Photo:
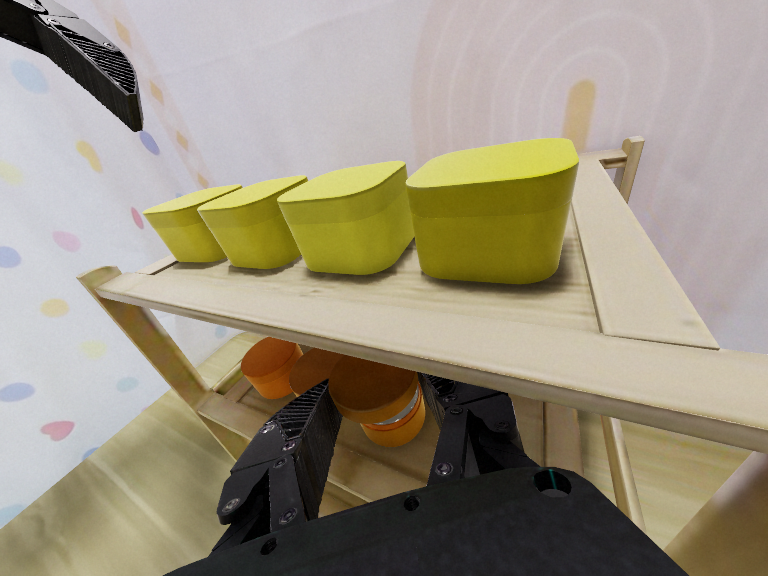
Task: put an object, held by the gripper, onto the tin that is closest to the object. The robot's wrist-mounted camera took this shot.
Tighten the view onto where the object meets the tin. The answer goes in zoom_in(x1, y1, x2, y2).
zoom_in(250, 290, 520, 560)
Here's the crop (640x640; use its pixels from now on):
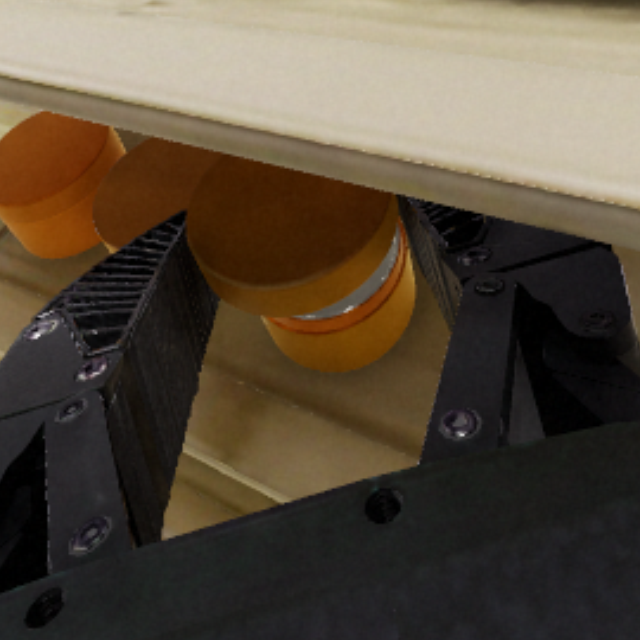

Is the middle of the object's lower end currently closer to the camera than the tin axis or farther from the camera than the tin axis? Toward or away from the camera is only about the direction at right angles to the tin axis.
closer

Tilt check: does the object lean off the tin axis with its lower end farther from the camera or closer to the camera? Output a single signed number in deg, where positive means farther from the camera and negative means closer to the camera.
-4

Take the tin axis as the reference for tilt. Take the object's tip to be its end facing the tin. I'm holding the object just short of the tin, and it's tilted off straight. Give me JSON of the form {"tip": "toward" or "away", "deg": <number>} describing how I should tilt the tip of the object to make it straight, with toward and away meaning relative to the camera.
{"tip": "away", "deg": 4}
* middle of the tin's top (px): [319, 238]
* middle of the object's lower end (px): [297, 220]
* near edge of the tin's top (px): [347, 312]
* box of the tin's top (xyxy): [241, 172, 400, 319]
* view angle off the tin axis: 36°
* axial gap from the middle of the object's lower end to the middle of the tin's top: 32.9 mm
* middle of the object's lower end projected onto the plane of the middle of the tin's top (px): [324, 291]
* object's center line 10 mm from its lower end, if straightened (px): [288, 195]
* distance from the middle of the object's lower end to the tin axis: 17.2 mm
